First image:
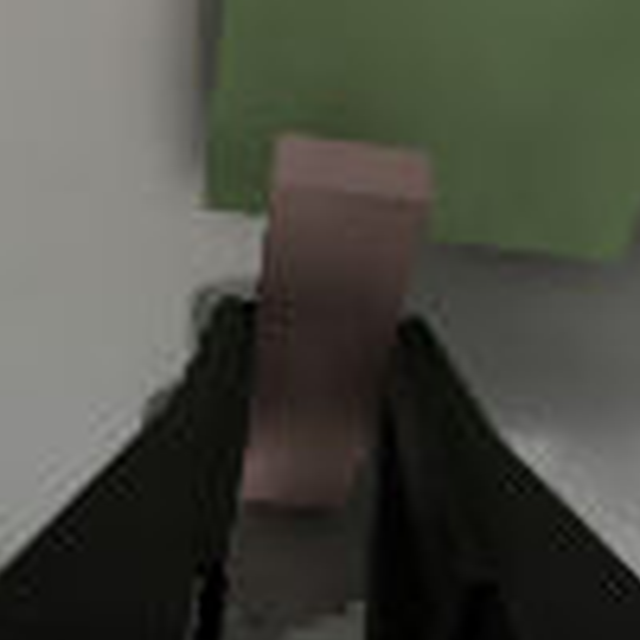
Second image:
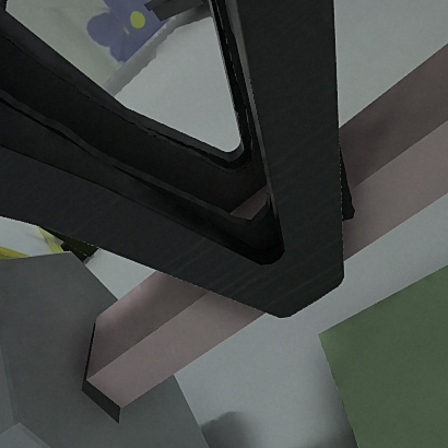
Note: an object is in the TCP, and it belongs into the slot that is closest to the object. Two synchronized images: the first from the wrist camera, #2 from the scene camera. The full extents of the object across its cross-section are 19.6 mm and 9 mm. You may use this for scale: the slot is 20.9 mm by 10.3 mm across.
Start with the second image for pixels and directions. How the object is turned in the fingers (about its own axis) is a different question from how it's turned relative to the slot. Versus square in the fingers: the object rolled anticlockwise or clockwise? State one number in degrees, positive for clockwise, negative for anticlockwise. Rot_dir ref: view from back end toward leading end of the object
1

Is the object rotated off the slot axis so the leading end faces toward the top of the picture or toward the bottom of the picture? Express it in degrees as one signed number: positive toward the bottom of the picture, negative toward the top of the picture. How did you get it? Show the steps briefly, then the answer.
Leading end at [108, 360]
50 mm back along its center line: [338, 193]
If it were straight, that would be at [349, 208]
The difference has a component of 18.3 px toward the top of the picture
At about 6.47 px/mm, that's 18.3 / 6.47 = 2.8 mm
Its back end leans asin(2.8 / 50) = 3° that way, so its leading end points toward the bottom of the picture
So: 3

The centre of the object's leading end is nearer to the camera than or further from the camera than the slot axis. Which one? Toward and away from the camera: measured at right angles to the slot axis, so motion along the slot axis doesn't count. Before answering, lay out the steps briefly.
The second image: leading end at [108, 360], slot at [105, 370]
The first image: leading end at [289, 482], slot at [287, 481]
Let g be the gap along the axis, d the offset away from the second image's camera, and s the offset downward in the second image
s ≈ -1.4 mm
In the second image it looks 1.4 mm out along the axis: 0.88 g + 0.48 d = 1.4
In the first image it looks 0.5 mm across the axis (right is positive): -0.92 d + 0.4 s = 0.5
Solving: g = 2.2 mm, d = -1.2 mm
So: nearer

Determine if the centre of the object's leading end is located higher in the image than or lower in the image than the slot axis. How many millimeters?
1.4 mm higher

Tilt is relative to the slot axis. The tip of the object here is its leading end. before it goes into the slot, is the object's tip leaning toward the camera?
no

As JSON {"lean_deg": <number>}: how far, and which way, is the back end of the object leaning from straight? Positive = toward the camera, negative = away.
{"lean_deg": 2}
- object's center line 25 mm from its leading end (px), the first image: [306, 401]
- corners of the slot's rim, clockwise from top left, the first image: [231, 451], [346, 464], [344, 511], [226, 498]
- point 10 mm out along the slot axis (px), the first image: [293, 448]
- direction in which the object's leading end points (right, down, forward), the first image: [-0.11, 0.64, 0.76]
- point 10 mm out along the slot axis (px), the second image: [145, 345]
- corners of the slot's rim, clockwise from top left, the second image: [94, 322], [125, 353], [118, 423], [81, 390]
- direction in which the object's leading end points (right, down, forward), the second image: [-0.71, 0.55, 0.44]
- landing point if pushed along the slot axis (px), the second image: [99, 365]
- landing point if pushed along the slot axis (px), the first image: [288, 489]

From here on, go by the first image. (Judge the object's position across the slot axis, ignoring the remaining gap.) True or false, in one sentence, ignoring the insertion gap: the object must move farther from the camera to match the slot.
True, it must move farther from the camera.

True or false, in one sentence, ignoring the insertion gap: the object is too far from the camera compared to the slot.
False, it is not too far from the camera.
